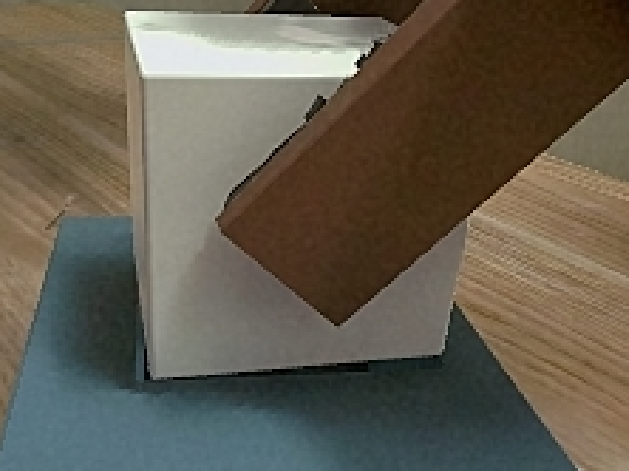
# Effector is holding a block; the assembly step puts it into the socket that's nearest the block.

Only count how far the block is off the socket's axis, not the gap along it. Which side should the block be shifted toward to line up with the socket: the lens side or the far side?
the far side
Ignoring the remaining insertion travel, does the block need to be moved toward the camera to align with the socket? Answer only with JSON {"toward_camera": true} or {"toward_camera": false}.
{"toward_camera": false}
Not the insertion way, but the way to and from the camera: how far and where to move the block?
4.3 mm farther from the camera
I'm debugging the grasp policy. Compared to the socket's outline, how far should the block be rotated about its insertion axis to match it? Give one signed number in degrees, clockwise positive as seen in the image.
5°
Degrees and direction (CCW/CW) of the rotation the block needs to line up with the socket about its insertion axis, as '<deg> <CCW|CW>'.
5 CW
